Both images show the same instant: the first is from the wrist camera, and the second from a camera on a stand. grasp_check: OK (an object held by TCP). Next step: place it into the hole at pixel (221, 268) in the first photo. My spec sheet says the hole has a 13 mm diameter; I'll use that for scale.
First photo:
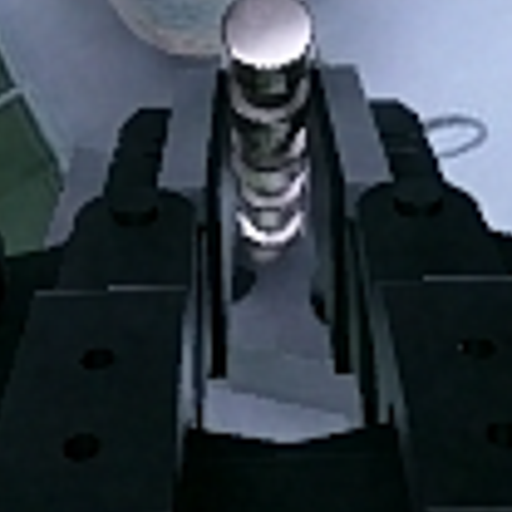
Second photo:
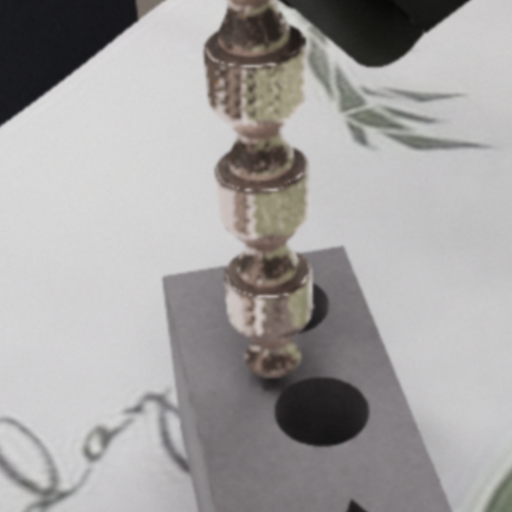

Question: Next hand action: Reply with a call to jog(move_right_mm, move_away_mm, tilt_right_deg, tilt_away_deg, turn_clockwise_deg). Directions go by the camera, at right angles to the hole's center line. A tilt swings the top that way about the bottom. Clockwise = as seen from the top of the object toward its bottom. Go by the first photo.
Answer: jog(-9.6, -0.5, -4, 2, 0)
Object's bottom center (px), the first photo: (270, 243)
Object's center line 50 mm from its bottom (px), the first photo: (268, 125)
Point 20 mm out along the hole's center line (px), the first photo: (207, 228)
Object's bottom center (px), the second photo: (273, 361)
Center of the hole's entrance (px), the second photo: (321, 410)
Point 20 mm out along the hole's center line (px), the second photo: (323, 303)
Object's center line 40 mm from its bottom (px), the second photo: (257, 101)
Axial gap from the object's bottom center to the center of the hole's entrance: 3 mm
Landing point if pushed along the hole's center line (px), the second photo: (273, 375)
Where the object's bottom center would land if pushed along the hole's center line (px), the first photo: (271, 249)
